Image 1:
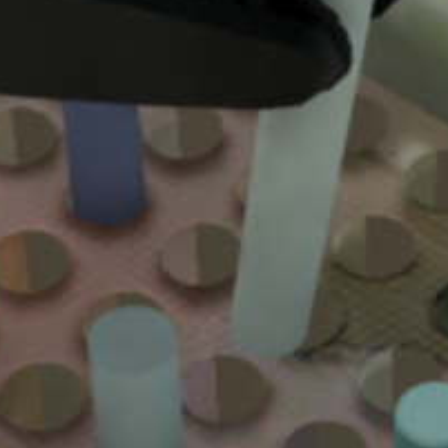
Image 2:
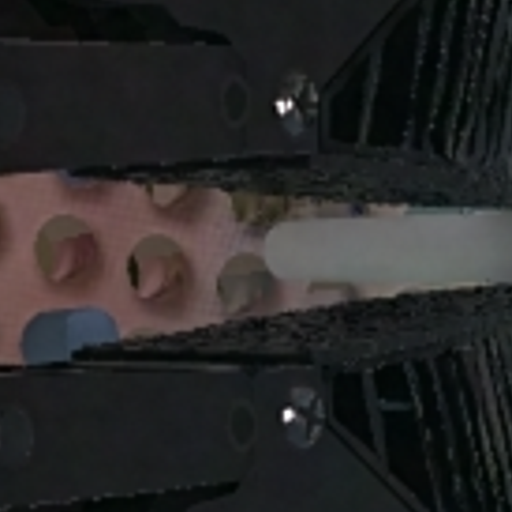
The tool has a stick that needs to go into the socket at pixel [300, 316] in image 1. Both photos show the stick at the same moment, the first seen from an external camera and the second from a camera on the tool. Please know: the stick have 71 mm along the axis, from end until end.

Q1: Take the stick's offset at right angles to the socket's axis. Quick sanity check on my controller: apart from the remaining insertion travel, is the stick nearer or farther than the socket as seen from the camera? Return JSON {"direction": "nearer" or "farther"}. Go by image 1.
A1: {"direction": "nearer"}

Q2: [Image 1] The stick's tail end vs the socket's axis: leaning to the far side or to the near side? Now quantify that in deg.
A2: 7 degrees to the near side

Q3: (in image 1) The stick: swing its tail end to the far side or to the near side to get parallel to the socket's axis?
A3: far side
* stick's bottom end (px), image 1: [268, 327]
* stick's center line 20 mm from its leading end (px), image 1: [287, 216]
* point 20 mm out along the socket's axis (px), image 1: [297, 187]
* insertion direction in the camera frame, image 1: [-0.01, 0.67, 0.74]
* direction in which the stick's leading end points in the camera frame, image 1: [-0.13, 0.57, 0.81]
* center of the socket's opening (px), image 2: [259, 195]
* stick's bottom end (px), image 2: [285, 250]
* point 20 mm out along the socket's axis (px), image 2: [318, 181]
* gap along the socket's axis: 7 mm
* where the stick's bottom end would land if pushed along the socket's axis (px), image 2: [265, 253]
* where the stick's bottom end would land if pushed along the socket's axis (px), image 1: [269, 370]
